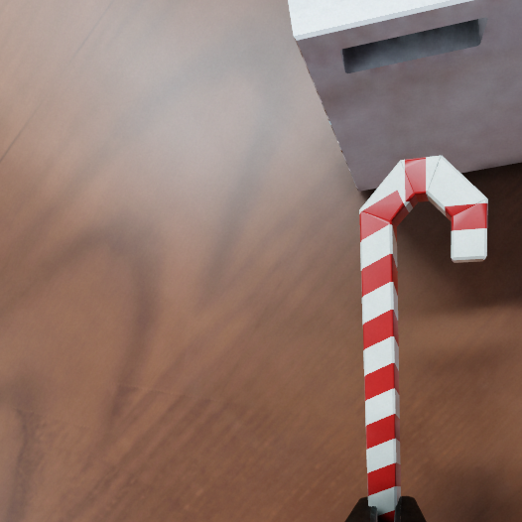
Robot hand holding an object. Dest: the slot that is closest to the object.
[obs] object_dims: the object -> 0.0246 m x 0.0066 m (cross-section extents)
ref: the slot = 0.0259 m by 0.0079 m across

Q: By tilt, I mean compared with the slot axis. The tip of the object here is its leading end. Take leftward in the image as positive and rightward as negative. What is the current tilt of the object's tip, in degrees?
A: -7°
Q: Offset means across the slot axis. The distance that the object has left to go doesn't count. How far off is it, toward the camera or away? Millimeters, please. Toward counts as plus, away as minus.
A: -2 mm
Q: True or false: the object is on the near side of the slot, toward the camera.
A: False
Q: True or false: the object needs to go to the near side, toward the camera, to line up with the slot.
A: True
